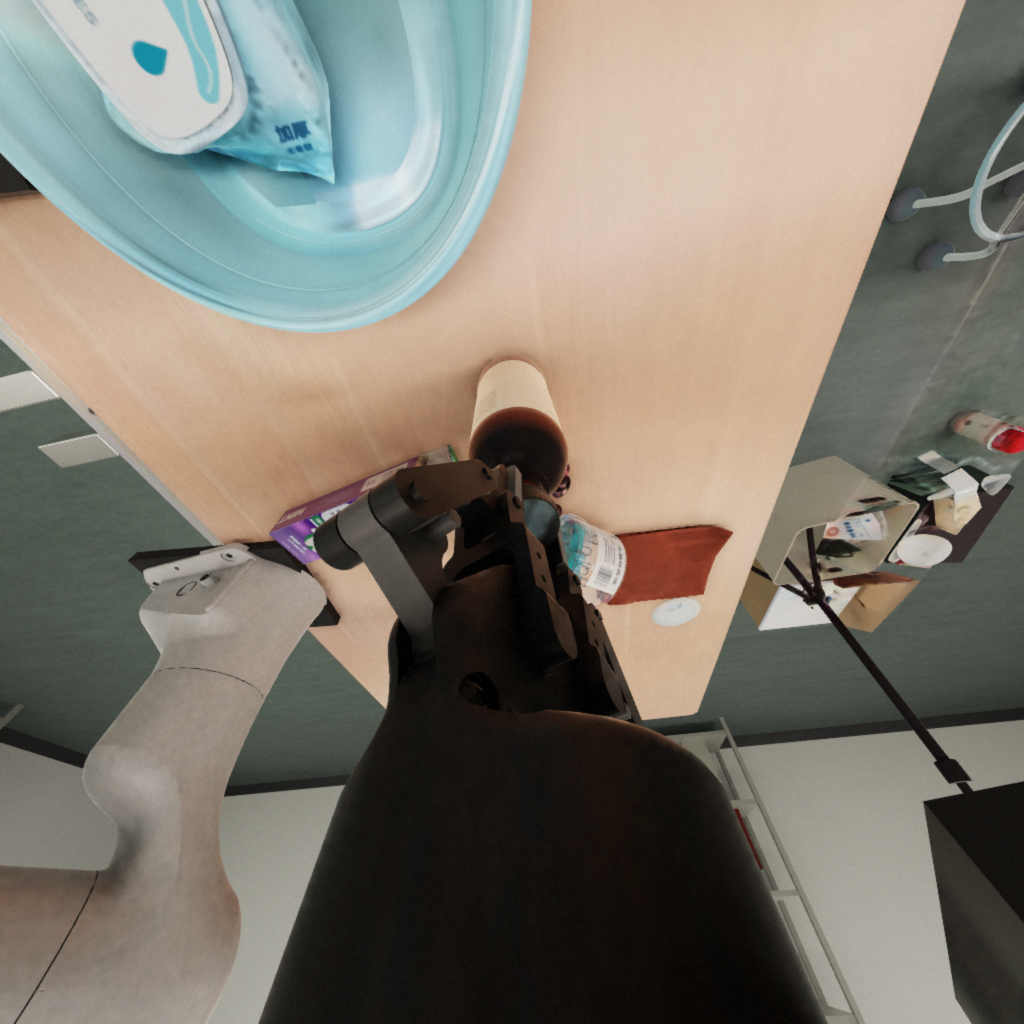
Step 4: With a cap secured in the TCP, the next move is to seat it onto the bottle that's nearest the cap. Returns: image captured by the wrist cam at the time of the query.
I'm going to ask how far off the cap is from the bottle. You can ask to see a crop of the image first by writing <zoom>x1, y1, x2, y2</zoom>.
<zoom>440, 420, 590, 570</zoom>
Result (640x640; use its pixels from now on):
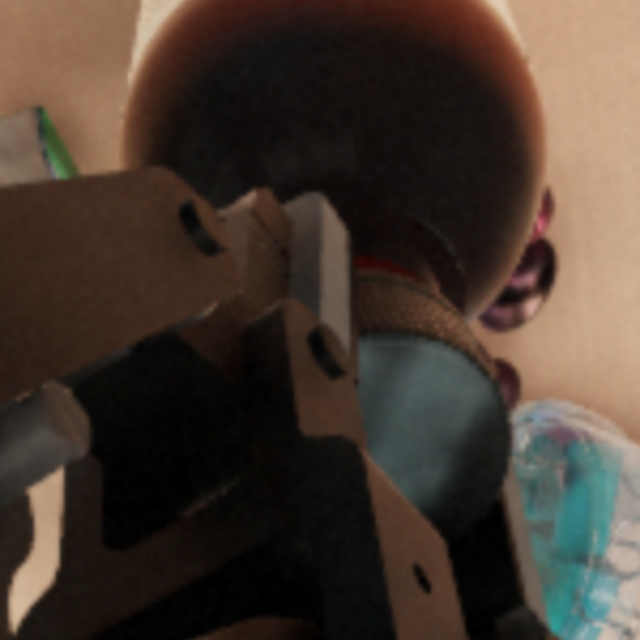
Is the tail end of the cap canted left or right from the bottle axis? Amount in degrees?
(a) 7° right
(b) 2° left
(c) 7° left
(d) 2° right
a
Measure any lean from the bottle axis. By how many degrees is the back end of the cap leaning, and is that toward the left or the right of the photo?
7°, toward the right.
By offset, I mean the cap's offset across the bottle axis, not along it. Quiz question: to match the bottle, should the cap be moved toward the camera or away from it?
Away from it
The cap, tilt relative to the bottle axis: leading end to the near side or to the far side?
Far side
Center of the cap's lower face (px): (354, 390)
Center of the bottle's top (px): (345, 305)
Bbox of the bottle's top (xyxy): [227, 201, 465, 399]
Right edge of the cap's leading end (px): (481, 373)
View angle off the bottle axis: 35°
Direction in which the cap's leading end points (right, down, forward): [-0.13, -0.42, 0.90]
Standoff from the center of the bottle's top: 25 mm
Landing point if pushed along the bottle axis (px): (344, 273)
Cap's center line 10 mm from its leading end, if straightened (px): (358, 446)
